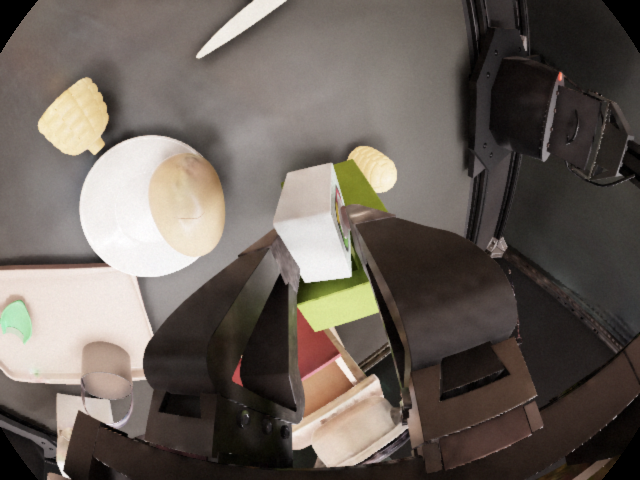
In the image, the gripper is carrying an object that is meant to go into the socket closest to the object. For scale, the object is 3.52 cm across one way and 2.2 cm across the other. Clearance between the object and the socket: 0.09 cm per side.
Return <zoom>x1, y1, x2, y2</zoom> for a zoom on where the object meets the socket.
<zoom>220, 130, 430, 340</zoom>
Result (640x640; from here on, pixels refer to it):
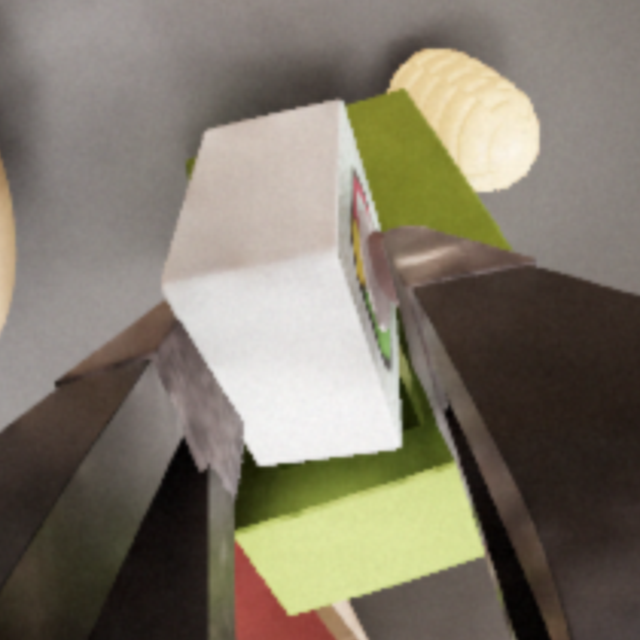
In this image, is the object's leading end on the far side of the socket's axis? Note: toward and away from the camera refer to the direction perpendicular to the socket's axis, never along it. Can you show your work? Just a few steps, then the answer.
Leading end at (333, 369), socket at (327, 361)
Gap along the axis ≈ 3.5 mm
Pushed straight in, it lands at (338, 383)
Its miss has a component of 24.4 px to the near side
Scale that way ≈ 4.51 px/mm
Offset = 24.4 / 4.51 = 5.4 mm
So: no
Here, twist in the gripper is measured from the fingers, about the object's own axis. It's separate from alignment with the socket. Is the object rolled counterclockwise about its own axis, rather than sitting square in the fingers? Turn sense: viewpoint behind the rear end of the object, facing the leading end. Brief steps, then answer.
Across its leading end, its midline runs from (269, 378) to (398, 358)
Square in the fingers, that would run from (269, 384) to (398, 353)
So it's rolled about 7° clockwise
So: no
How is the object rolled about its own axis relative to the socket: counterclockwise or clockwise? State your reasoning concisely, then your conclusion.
Across its leading end, its midline runs from (269, 378) to (398, 358)
Matched to the socket, that would run from (269, 390) to (396, 347)
So it's rolled about 14° clockwise
So: clockwise
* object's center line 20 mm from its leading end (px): (296, 274)
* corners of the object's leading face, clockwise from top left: (277, 302), (395, 282), (402, 452), (259, 470)
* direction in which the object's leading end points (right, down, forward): [0.28, 0.68, 0.68]
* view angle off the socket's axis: 44°
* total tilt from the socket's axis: 1°
